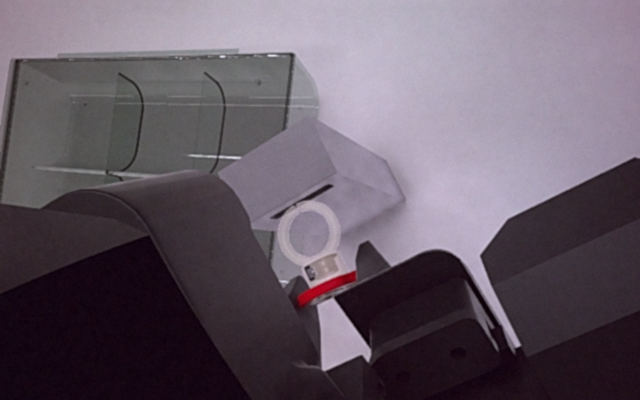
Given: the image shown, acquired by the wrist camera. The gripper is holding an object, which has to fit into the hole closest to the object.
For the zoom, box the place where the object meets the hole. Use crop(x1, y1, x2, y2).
crop(210, 170, 370, 330)
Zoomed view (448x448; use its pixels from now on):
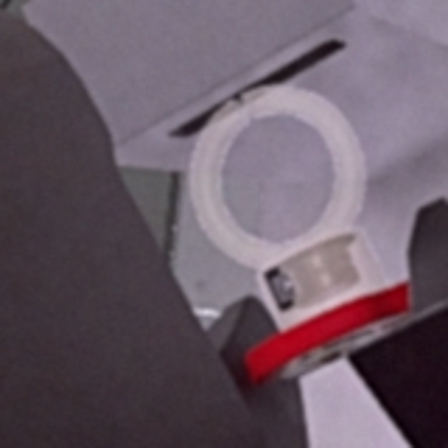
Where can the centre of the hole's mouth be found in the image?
[256, 90]
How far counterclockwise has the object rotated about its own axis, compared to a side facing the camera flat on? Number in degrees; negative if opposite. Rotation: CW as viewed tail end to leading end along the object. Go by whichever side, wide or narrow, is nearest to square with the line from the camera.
20
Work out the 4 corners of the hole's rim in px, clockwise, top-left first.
[162, 135], [330, 37], [350, 44], [186, 139]
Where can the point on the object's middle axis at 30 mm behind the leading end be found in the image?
[338, 314]
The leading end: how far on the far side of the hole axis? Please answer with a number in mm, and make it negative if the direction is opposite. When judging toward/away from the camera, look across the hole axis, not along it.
-4.9
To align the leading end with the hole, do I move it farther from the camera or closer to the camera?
farther
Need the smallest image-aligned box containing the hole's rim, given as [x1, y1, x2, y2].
[162, 37, 350, 139]
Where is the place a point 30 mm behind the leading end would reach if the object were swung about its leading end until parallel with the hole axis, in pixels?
[339, 313]
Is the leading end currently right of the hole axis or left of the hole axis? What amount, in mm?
left, 2.3 mm
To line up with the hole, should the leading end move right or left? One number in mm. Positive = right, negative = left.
2.3
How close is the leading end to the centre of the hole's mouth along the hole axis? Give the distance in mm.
1.4 mm
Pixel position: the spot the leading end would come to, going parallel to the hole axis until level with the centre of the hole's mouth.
[236, 88]
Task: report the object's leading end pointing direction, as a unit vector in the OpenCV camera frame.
[-0.41, -0.88, 0.26]
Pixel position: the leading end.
[240, 97]
